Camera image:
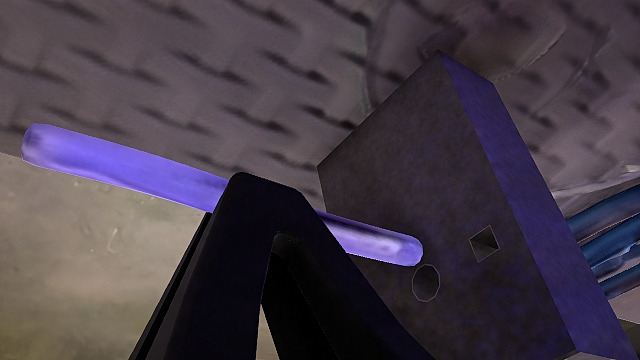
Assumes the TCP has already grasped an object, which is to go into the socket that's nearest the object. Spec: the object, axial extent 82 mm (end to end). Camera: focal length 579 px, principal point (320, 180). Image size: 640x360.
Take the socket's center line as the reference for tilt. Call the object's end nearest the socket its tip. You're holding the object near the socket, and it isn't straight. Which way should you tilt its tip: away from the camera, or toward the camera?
away

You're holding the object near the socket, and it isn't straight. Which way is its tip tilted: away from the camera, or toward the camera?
toward

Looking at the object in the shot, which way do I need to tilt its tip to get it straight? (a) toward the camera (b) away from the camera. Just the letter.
b

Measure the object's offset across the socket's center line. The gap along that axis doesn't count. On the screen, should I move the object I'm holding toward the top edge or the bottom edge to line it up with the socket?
bottom

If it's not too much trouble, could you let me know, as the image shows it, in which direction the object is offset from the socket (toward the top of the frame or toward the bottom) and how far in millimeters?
Toward the top of the frame, 6 mm
